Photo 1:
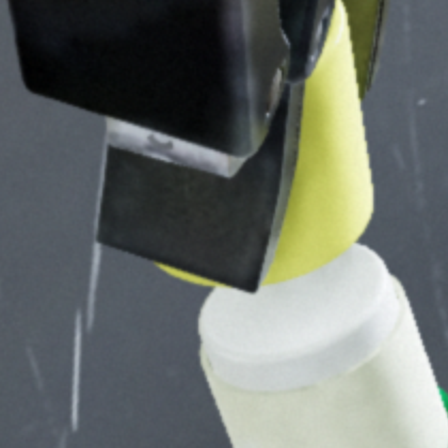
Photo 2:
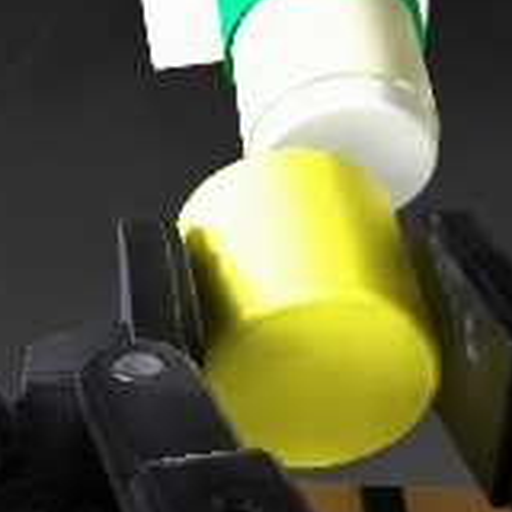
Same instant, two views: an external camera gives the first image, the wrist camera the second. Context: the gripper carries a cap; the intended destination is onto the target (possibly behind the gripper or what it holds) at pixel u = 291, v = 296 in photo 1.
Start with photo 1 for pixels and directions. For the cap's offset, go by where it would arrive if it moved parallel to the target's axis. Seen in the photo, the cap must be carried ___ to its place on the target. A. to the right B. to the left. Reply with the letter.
A

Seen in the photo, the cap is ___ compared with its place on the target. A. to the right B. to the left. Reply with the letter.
B

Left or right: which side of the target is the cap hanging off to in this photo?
left

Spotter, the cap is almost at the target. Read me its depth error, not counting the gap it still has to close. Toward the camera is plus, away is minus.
-10.6 mm

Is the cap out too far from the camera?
Yes

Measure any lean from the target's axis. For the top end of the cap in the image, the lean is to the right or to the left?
right

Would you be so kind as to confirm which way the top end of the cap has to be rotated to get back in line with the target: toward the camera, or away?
Away

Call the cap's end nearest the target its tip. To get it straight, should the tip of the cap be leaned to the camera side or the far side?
Lean it 7° to the camera side.
